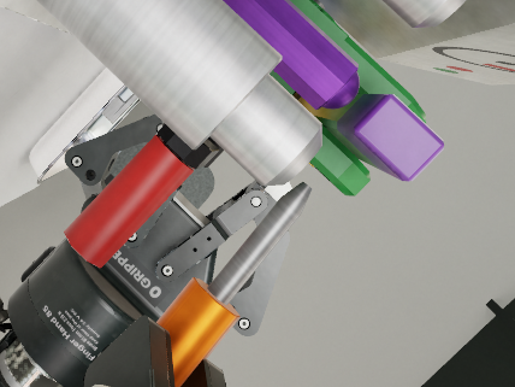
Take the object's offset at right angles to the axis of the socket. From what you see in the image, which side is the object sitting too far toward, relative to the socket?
The right

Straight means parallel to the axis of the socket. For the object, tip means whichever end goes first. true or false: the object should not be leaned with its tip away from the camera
true

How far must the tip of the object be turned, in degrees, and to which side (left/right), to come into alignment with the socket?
5 degrees, right
